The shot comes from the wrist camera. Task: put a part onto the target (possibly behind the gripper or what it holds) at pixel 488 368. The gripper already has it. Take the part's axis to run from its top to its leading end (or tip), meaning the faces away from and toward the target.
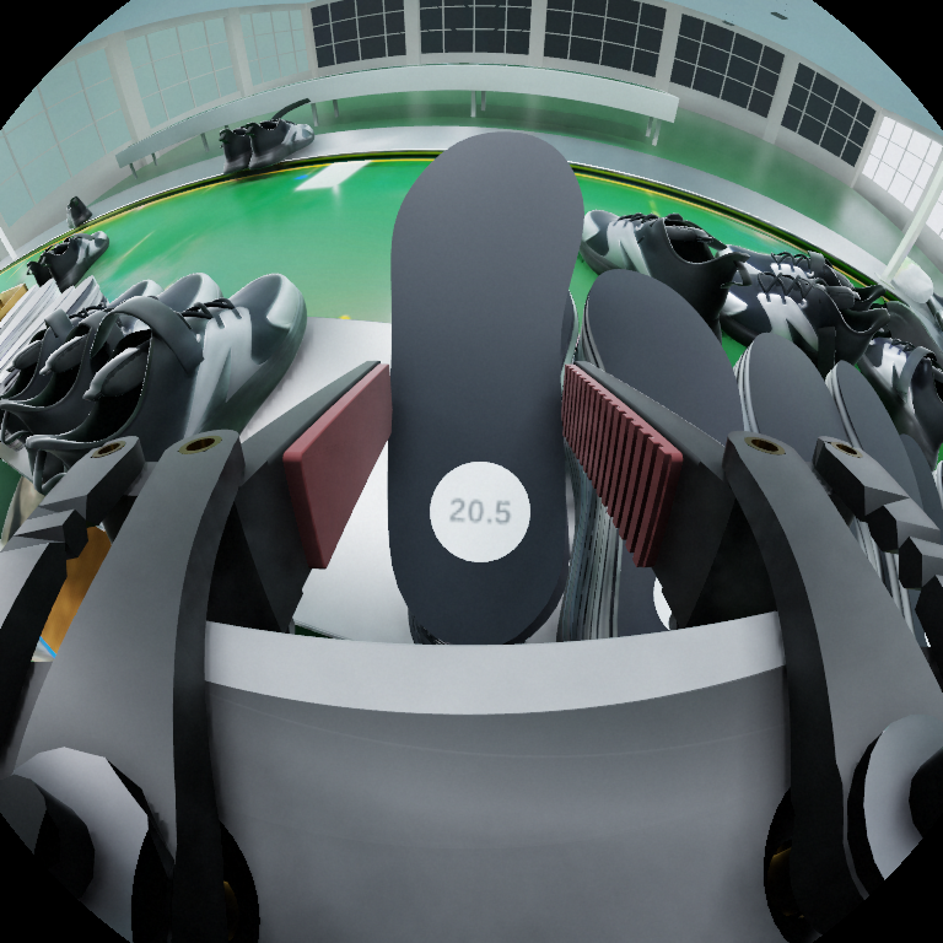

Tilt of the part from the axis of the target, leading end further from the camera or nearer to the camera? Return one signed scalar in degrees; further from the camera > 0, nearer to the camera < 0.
19

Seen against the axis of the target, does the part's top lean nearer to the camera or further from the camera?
Nearer

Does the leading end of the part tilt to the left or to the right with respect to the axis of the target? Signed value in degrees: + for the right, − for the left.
-1

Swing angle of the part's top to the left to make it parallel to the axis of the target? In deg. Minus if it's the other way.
1

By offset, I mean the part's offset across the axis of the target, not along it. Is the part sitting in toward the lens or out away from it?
in
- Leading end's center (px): [476, 302]
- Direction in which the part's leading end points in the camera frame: [-0.01, 0.18, 0.98]
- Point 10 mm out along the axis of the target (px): [489, 352]
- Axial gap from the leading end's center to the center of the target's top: 39.7 mm
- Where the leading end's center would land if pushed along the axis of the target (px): [475, 377]
